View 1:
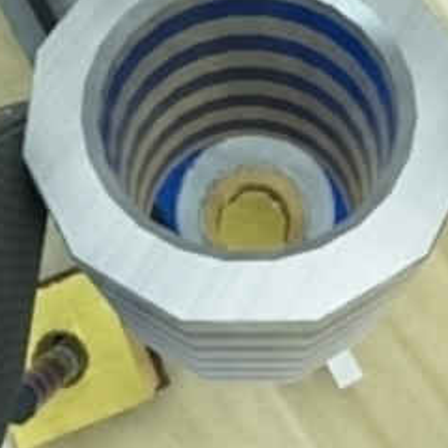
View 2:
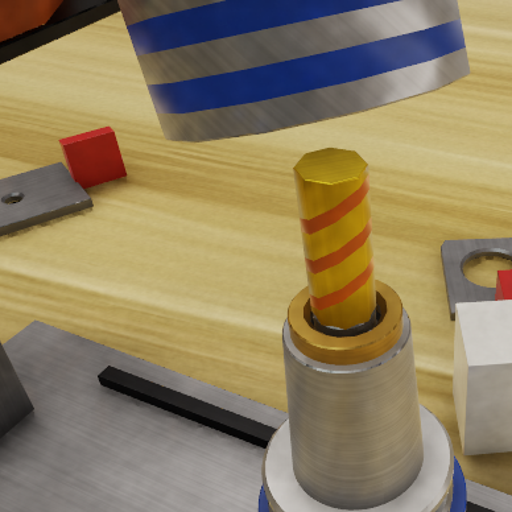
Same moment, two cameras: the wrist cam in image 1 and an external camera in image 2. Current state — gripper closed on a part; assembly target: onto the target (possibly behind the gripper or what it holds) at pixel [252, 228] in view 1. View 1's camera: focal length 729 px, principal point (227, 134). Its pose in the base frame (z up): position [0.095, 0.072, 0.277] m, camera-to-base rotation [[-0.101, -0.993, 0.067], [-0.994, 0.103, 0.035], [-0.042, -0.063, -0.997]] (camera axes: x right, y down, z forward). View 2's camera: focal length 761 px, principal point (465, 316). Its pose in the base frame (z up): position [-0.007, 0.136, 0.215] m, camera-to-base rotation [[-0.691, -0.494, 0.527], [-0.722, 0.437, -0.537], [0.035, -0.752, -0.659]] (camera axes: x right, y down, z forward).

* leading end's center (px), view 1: (249, 230)
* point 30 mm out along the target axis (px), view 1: (250, 242)
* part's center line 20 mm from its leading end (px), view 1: (248, 183)
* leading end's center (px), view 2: (321, 102)
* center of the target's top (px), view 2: (331, 164)
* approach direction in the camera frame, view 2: [-0.03, 0.75, 0.66]
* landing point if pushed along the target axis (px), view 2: (327, 164)
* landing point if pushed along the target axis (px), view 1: (249, 226)
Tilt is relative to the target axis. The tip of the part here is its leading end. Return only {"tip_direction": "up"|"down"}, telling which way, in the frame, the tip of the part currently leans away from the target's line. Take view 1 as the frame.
{"tip_direction": "down"}
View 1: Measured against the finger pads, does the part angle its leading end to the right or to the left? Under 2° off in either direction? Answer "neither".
neither
